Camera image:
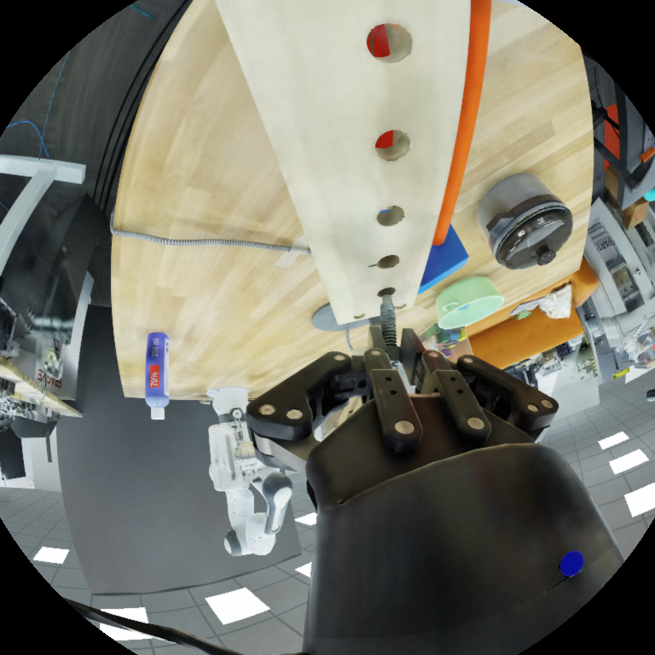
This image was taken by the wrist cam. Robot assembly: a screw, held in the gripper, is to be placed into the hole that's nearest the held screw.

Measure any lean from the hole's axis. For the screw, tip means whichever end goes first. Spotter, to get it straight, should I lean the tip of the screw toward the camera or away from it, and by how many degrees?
Toward the camera, 6°
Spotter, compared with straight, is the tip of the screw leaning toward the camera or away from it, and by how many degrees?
Away from the camera, 6°
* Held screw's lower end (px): [387, 296]
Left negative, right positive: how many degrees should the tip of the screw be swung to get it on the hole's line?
-12°
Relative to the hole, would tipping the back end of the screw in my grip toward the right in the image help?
Yes
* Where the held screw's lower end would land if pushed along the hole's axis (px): [385, 292]
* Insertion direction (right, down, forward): [-0.18, -0.91, 0.37]
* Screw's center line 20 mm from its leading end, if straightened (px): [394, 321]
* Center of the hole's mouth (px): [386, 292]
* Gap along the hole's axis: 0.36 cm
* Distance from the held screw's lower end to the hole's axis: 0.05 cm
